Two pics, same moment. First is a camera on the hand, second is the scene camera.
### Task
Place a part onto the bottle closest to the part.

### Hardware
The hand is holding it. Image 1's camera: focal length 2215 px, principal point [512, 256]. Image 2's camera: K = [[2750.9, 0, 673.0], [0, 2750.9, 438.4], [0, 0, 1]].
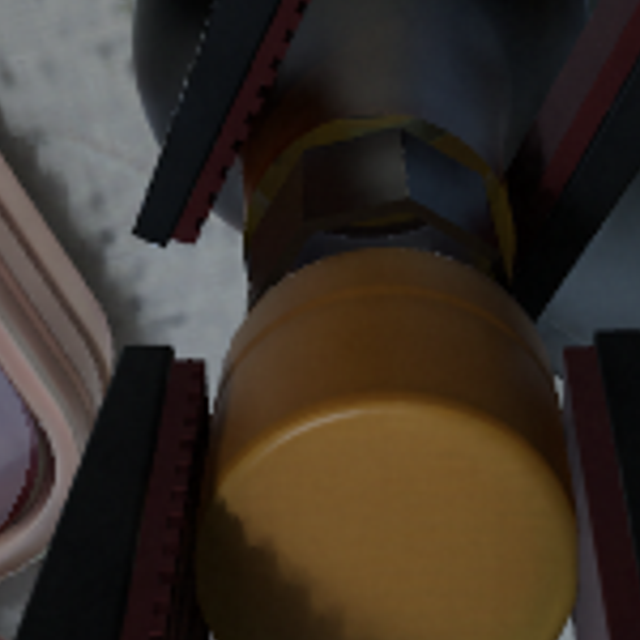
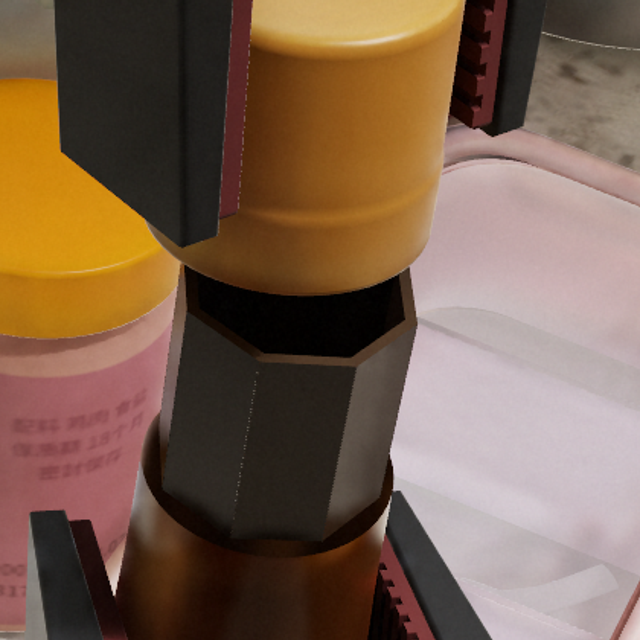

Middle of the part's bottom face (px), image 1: [387, 397]
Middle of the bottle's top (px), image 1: [386, 332]
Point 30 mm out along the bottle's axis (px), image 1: [394, 447]
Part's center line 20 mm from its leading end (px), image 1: [388, 501]
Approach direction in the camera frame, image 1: [-0.08, -0.30, 0.95]
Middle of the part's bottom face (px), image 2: [287, 213]
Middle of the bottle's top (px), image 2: [300, 284]
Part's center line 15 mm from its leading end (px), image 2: [298, 101]
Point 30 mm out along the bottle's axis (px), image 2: [335, 76]
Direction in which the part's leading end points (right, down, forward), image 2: [-0.16, 0.78, 0.60]
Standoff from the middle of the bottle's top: 7.4 mm
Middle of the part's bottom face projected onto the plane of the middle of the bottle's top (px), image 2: [279, 262]
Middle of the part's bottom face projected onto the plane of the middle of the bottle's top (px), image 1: [385, 371]
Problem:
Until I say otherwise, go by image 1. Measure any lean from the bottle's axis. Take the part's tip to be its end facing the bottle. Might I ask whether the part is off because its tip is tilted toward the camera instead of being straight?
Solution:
Yes
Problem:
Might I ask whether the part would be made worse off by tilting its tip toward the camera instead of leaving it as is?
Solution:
Yes
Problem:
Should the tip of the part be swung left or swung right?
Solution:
It should be swung left.
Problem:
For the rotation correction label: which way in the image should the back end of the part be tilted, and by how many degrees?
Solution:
Right, 1.7°
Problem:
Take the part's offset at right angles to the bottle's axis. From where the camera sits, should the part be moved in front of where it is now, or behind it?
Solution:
in front
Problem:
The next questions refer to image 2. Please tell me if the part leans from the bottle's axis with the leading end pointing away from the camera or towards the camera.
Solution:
Towards
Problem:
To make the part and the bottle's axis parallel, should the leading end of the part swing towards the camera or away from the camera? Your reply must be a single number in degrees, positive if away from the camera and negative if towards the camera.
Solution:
5.6
